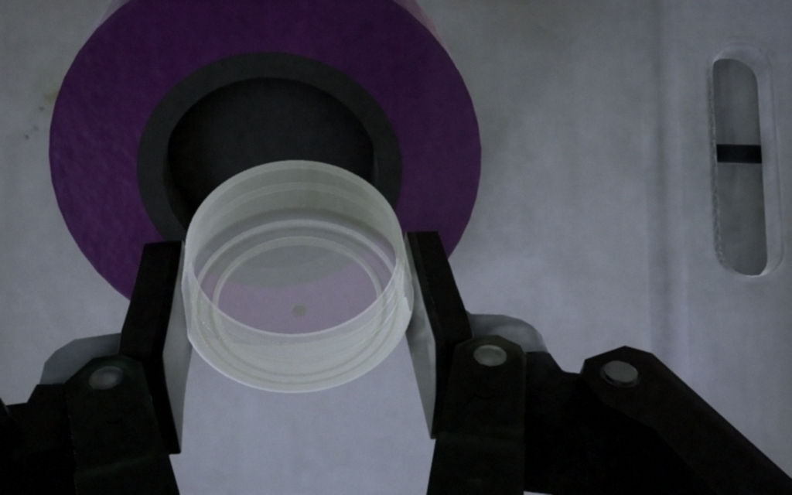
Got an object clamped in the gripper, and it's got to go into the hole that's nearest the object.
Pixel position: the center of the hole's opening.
(272, 178)
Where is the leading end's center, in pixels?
(295, 254)
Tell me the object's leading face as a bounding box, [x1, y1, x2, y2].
[185, 160, 402, 336]
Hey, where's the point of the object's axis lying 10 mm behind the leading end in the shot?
(297, 284)
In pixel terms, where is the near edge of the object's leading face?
(296, 159)
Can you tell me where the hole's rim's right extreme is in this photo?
(377, 179)
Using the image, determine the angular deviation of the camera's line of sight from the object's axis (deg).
35
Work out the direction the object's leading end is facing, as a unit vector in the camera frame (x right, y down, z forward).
[-0.12, -0.57, 0.81]
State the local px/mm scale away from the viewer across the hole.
4.0
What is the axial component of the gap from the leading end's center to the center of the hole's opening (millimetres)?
25
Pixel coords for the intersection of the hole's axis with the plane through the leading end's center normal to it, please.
(270, 236)
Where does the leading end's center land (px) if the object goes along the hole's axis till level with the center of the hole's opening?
(294, 195)
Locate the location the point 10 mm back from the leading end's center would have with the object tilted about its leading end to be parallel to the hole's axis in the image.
(296, 282)
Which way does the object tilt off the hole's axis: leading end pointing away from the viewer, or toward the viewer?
toward
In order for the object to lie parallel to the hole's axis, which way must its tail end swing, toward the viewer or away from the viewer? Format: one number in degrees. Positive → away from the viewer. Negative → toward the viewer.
-3
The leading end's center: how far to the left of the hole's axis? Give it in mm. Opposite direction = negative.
-5
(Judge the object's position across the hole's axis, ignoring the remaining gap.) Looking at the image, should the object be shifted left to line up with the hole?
Yes
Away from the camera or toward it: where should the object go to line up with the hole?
Toward it
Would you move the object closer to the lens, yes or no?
Yes
